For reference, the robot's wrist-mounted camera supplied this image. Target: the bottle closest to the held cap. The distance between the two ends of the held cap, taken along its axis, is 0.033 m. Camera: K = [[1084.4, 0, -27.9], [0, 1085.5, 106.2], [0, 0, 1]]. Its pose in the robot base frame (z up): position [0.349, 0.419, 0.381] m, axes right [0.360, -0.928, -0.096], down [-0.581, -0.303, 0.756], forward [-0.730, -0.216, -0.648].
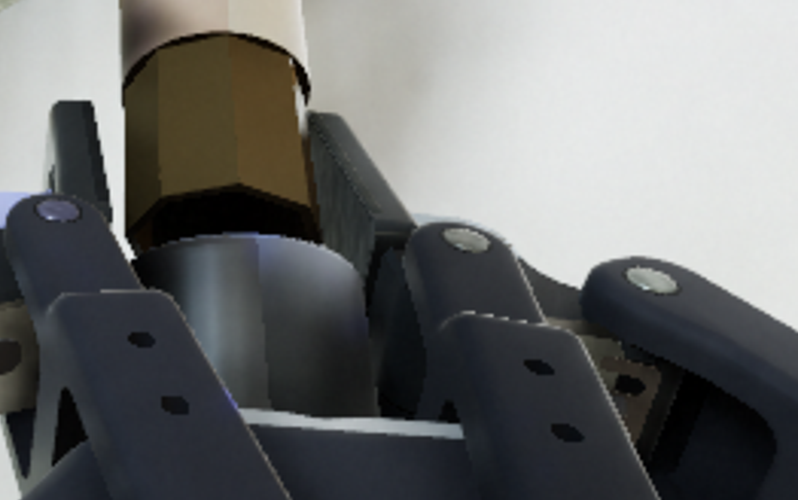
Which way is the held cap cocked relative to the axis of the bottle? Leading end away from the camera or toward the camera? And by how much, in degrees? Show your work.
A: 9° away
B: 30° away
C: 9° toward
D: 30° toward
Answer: Leading end at [233, 281]
10 mm back along its center line: [238, 357]
If it were straight, that would be at [238, 352]
The difference has a component of 6.1 px away from the camera
At about 4.0 px/mm, that's 6.1 / 4.0 = 1.5 mm
Its back end leans asin(1.5 / 10) = 9° that way, so its leading end points toward the camera
Final answer: C
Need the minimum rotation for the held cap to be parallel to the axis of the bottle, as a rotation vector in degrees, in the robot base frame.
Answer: [-5, 7, 0]
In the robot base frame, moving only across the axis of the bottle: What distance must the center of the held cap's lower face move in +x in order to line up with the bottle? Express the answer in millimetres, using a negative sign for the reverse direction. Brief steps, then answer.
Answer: Move right ≈ -0.9 mm, along [0.55, -0.84, 0.00]
Move away from the camera ≈ -0.4 mm, along [-0.84, -0.55, 0.00]
x: -0.9 × 0.55 + -0.4 × -0.84 = -0.2 mm
Final answer: -0.2
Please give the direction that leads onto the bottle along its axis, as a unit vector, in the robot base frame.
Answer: [0.00, 0.00, -1.00]
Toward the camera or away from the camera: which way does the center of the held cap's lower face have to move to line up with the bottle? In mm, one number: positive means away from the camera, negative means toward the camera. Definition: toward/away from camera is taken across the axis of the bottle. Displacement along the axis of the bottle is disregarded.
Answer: -0.4
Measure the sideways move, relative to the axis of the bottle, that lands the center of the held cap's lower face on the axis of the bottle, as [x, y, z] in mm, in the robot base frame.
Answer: [-0.1, 1.0, 0.0]
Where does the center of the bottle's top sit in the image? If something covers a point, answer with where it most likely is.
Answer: [223, 243]
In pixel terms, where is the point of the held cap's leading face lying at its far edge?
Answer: [235, 325]
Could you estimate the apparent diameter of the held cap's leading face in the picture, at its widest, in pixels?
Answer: 249 px
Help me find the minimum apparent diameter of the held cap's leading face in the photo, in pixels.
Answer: 97 px
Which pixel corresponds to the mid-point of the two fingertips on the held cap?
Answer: [186, 158]
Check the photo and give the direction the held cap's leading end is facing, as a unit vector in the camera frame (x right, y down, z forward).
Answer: [0.07, -0.85, 0.53]
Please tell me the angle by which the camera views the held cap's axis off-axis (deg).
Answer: 67°
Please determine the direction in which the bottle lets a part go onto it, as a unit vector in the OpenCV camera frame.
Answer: [0.10, -0.76, 0.65]
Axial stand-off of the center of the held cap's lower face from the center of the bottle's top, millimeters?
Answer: 5.5 mm
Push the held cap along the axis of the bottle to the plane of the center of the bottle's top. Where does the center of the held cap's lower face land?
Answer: [230, 244]
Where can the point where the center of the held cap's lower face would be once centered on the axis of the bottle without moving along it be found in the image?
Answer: [225, 279]
